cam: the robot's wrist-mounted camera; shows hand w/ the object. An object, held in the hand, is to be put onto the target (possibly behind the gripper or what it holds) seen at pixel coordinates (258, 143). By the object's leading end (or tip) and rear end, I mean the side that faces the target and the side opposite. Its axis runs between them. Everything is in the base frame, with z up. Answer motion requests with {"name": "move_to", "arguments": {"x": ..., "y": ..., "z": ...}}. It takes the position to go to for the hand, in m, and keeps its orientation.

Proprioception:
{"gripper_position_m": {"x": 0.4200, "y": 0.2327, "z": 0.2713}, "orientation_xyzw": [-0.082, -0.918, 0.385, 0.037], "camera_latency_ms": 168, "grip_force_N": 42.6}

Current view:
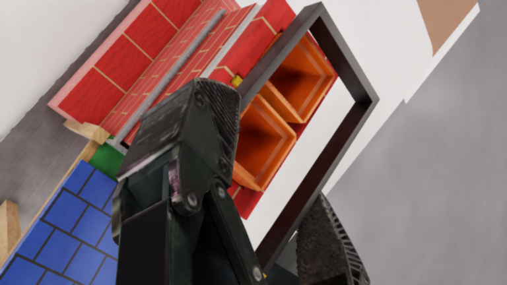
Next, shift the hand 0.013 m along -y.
{"name": "move_to", "arguments": {"x": 0.4200, "y": 0.2197, "z": 0.2713}}
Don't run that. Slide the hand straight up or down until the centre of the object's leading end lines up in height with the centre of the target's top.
{"name": "move_to", "arguments": {"x": 0.4200, "y": 0.2327, "z": 0.2690}}
